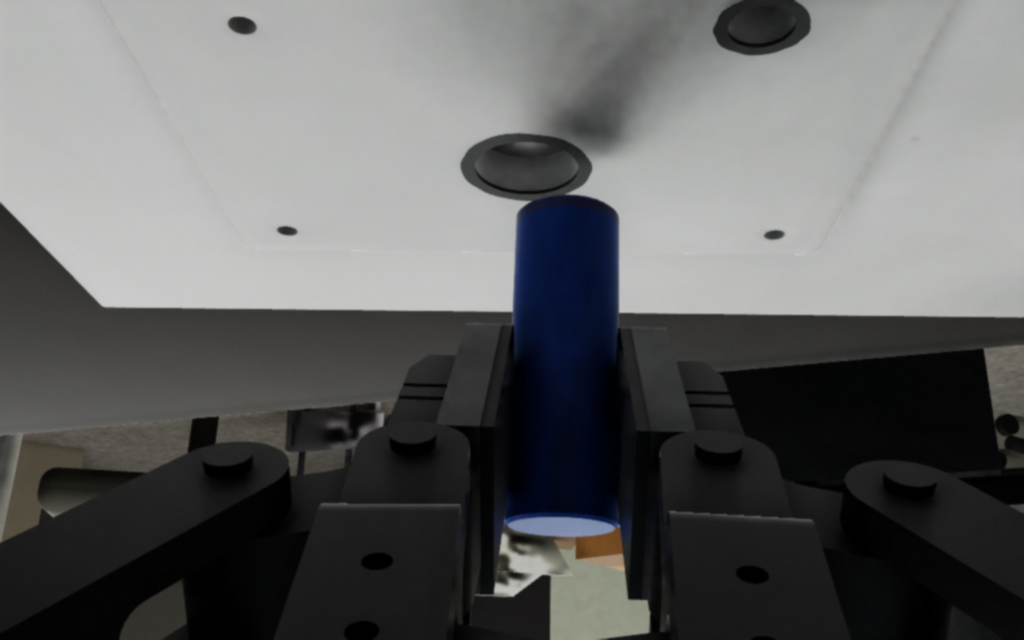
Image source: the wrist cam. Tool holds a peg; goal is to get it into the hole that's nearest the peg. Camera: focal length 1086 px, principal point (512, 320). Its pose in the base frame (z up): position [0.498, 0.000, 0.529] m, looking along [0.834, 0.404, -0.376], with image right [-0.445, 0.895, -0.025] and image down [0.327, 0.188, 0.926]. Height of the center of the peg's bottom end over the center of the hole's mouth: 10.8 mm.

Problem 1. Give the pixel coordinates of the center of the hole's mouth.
(526, 169)
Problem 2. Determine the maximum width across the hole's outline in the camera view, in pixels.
104 px
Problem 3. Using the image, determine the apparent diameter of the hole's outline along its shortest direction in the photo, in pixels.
52 px
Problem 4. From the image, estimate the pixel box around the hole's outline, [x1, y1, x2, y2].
[474, 141, 578, 194]
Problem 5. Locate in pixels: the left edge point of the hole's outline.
(474, 168)
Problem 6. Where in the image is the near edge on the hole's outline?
(526, 141)
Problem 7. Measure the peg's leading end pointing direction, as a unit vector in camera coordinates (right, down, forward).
[0.04, -0.93, 0.36]
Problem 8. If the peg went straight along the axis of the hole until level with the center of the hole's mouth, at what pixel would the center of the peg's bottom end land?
(568, 157)
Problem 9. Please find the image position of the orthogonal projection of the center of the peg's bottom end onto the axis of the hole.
(525, 227)
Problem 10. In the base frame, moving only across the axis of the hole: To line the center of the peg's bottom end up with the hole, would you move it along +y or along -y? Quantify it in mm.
-y, 4.1 mm
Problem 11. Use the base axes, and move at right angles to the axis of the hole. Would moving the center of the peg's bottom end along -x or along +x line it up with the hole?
+x
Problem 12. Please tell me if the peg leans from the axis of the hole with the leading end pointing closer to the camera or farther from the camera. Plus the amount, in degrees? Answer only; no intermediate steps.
Closer, 1 deg
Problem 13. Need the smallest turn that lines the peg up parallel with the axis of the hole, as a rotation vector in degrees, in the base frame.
[0, -1, 0]
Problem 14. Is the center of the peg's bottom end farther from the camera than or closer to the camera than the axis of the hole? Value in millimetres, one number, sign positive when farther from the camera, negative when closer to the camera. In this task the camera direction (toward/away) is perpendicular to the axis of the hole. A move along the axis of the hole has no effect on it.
-4.0
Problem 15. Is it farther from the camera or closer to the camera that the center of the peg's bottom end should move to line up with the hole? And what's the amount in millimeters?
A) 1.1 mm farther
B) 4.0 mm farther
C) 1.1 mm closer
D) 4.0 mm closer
B
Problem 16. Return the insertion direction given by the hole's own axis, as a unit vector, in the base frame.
[0.00, 0.00, -1.00]
